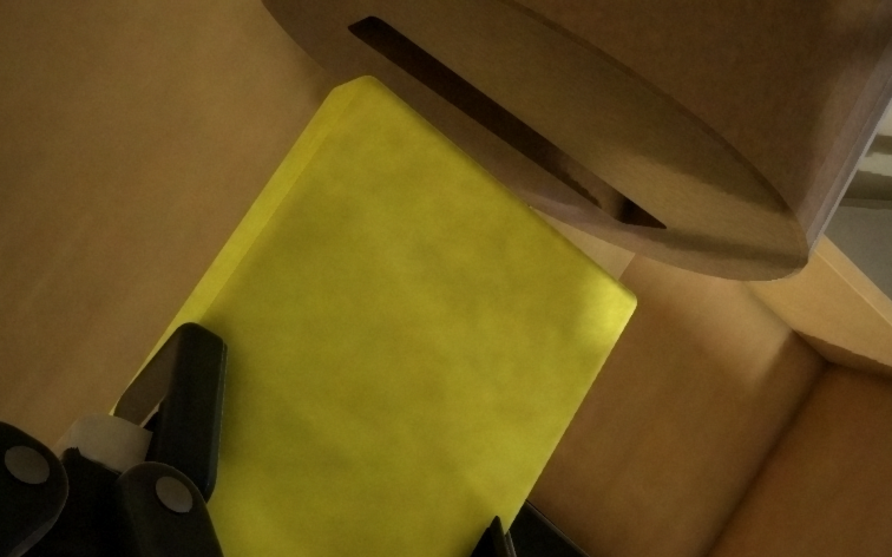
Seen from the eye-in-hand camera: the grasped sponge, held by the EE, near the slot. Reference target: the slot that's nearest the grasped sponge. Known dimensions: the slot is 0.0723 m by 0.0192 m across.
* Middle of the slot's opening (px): (512, 131)
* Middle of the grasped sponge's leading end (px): (495, 193)
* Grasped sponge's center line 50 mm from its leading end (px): (354, 418)
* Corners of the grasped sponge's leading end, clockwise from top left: (335, 82), (370, 68), (645, 298), (594, 292)
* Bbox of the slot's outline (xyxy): [343, 14, 672, 229]
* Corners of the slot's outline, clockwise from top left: (343, 27), (374, 14), (672, 229), (620, 223)
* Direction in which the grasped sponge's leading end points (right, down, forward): [0.52, -0.83, 0.20]
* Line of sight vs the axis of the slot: 75.8°
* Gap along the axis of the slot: 12.2 mm
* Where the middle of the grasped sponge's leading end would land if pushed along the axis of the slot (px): (526, 139)
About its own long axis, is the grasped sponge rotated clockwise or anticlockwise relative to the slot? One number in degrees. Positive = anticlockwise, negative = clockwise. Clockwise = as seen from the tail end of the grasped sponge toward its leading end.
-1.1
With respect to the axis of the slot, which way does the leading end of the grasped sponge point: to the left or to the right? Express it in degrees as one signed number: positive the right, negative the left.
2.4
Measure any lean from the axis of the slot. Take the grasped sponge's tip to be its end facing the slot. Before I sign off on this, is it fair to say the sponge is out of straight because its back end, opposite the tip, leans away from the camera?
No
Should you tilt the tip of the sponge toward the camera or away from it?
toward
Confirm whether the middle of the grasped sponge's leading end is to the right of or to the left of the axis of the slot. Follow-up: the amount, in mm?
Right, 3.0 mm
